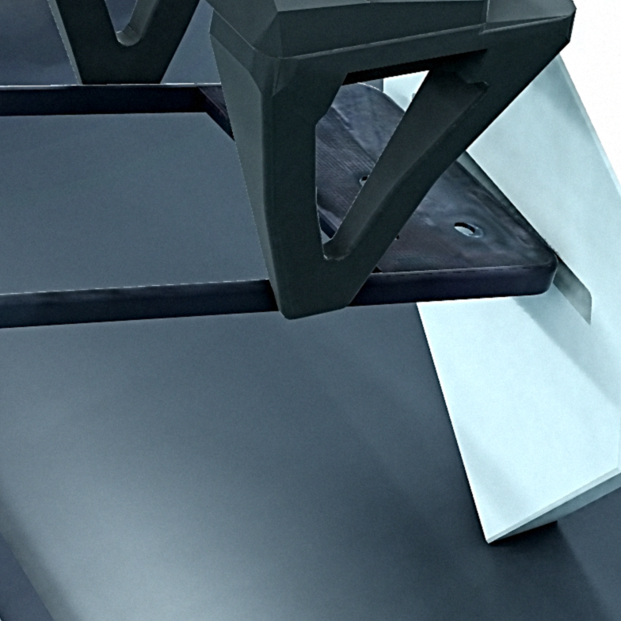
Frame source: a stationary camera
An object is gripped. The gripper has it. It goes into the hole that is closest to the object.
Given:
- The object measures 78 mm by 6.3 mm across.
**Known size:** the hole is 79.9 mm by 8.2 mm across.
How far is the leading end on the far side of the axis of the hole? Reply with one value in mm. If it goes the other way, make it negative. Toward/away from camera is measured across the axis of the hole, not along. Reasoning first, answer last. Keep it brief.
Leading end at x=466, y=182, hole at x=498, y=203
Gap along the axis ≈ 3.9 mm
Pushed straight in, it lands at x=483, y=177
Its miss has a component of 7.1 px further from the camera
Scale that way ≈ 1.87 px/mm
Offset = 7.1 / 1.87 = 3.8 mm
Answer: +3.8
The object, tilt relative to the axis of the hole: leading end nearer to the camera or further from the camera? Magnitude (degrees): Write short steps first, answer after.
If it were straight, the object would be seen about 67° from end-on
It's seen about 52° from end-on
Its tail end leans 67 - 52 = 15° nearer to the camera, so its leading end points further from the camera
Answer: 15° further
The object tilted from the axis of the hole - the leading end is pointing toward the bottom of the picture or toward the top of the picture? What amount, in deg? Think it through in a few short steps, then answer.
Leading end at x=466, y=182
50 mm back along its center line: x=269, y=189
If it were straight, that would be at x=249, y=245
The difference has a component of 47.3 px toward the top of the picture
At about 4.94 px/mm, that's 47.3 / 4.94 = 9.6 mm
Its tail end leans asin(9.6 / 50) = 11° that way, so its leading end points toward the bottom of the picture
Answer: 11° down
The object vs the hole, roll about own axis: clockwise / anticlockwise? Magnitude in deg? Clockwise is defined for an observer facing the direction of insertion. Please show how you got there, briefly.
Across its leading end, its midline runs from x=462, y=195 to x=470, y=169
Matched to the hole, that would run from x=462, y=195 to x=471, y=169
So it's rolled about 1° anticlockwise
Answer: 1° anticlockwise
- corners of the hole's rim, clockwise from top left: x=412, y=89, x=592, y=294, x=590, y=326, x=411, y=120
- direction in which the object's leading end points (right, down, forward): [0.79, -0.05, 0.62]
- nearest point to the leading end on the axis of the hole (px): x=481, y=208
